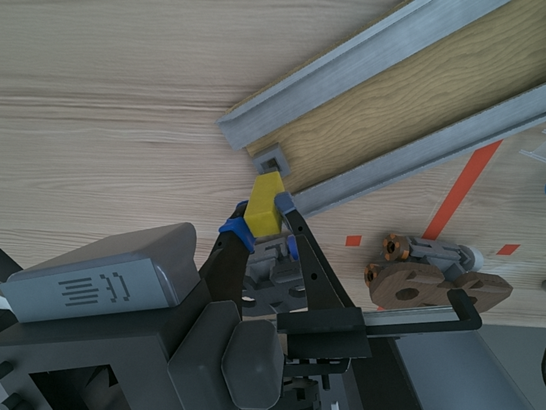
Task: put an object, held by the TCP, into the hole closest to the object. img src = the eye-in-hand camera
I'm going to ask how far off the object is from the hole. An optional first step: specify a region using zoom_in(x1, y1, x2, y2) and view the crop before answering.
zoom_in(210, 120, 310, 220)
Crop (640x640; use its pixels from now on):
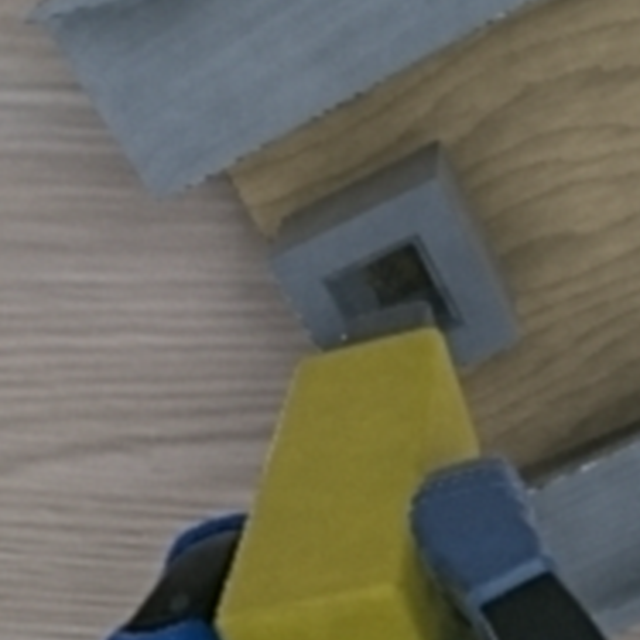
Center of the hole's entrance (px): [393, 302]
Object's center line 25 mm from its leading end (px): [384, 429]
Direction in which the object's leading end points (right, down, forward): [0.09, -0.60, 0.79]
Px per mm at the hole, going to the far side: 6.3
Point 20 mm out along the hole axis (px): [385, 362]
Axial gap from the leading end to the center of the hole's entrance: 6 mm
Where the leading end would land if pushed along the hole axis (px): [404, 319]
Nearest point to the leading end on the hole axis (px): [391, 320]
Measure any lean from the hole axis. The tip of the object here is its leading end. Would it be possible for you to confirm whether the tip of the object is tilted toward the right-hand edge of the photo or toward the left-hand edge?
It is tilted toward the right-hand edge.
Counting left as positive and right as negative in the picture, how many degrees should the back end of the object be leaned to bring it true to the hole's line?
-1.9°
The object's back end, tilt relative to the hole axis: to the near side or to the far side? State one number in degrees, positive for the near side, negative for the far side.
-3.1
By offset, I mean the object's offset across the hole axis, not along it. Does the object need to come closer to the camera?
Yes.
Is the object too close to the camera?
No.
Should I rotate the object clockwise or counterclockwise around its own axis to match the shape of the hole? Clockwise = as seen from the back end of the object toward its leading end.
Counterclockwise
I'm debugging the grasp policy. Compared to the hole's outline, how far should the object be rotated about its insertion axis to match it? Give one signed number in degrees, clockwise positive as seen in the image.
-9.9°
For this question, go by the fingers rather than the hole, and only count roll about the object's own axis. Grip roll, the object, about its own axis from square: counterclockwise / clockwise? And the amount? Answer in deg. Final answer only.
0.9° clockwise
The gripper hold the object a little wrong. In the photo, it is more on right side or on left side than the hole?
Right side
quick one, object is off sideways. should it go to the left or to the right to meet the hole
to the left
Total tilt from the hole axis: 3.6°
